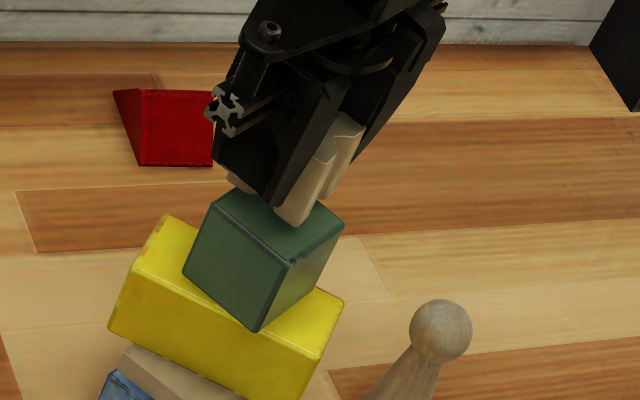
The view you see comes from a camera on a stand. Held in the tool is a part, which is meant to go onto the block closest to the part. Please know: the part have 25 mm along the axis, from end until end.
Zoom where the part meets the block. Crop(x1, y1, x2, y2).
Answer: crop(160, 60, 430, 330)
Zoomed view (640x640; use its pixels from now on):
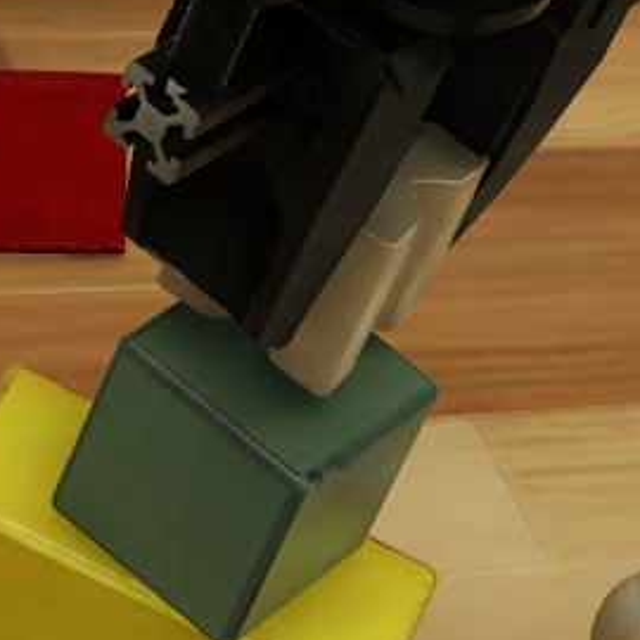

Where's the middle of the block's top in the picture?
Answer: [284, 360]

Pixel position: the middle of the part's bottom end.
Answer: [289, 294]

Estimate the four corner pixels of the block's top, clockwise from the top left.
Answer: [116, 335], [265, 239], [447, 384], [304, 488]

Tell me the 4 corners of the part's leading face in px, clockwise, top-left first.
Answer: [151, 282], [259, 193], [424, 306], [321, 401]

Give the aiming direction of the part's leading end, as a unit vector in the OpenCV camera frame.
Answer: [-0.33, 0.70, 0.64]

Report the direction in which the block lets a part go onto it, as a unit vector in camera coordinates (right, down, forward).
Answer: [-0.34, 0.69, 0.64]

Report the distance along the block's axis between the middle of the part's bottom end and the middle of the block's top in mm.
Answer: 2.5 mm

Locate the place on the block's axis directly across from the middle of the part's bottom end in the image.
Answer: [291, 345]

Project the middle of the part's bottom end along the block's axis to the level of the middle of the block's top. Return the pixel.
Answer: [283, 309]

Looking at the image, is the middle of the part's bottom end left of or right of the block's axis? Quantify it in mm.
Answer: 2.7 mm left

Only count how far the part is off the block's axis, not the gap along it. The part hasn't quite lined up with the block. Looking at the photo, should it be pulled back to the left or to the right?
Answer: It should be pulled back to the right.

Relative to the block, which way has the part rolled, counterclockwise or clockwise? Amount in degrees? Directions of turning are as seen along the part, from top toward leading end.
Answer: 5 degrees counterclockwise

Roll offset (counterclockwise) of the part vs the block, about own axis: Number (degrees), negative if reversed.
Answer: 5

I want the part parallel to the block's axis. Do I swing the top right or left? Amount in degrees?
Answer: 1 degree right

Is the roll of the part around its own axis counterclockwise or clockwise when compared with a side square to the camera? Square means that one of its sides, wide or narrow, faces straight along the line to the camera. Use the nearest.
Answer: clockwise

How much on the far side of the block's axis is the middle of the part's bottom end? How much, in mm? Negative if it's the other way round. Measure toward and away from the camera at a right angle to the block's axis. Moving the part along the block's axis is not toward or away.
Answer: 8.4
